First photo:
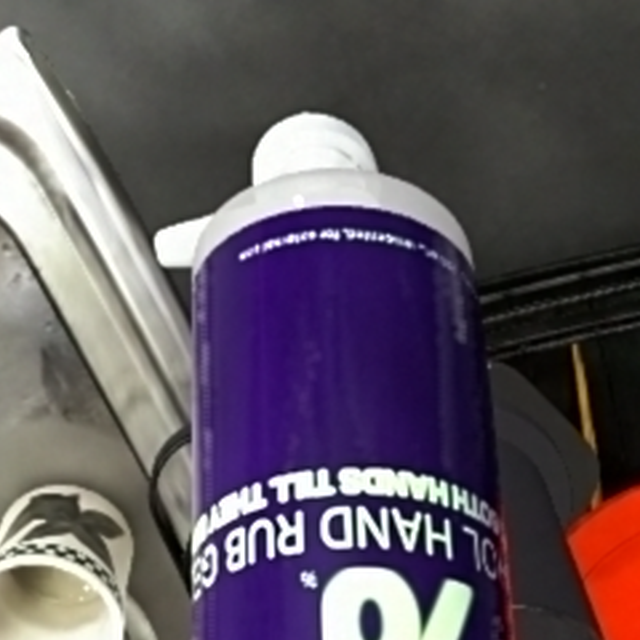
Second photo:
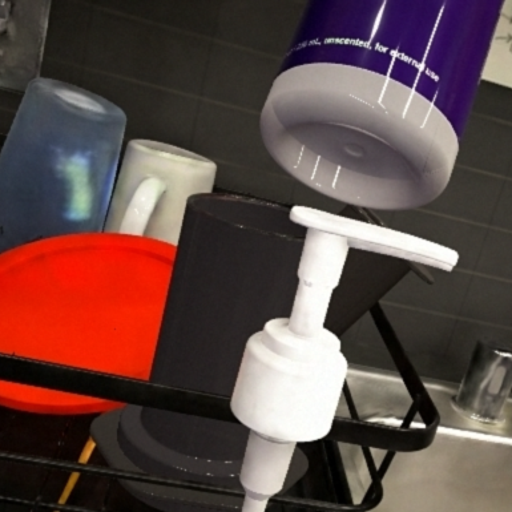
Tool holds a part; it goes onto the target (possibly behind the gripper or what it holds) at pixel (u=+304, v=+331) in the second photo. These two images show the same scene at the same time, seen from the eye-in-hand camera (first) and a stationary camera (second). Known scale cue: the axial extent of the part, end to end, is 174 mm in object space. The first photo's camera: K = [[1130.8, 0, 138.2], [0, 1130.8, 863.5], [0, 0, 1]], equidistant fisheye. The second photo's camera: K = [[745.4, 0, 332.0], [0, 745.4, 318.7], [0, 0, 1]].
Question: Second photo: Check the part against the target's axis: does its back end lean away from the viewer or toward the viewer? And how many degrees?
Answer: 33° away
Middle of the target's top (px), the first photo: (318, 194)
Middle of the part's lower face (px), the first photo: (331, 250)
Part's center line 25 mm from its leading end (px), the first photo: (339, 364)
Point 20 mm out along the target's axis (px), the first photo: (323, 216)
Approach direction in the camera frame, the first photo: [0.10, -0.73, 0.68]
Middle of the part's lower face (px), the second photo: (347, 168)
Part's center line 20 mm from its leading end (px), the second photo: (373, 98)
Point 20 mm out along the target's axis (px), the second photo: (324, 258)
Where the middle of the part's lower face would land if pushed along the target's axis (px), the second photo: (303, 330)
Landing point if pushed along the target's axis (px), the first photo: (320, 196)
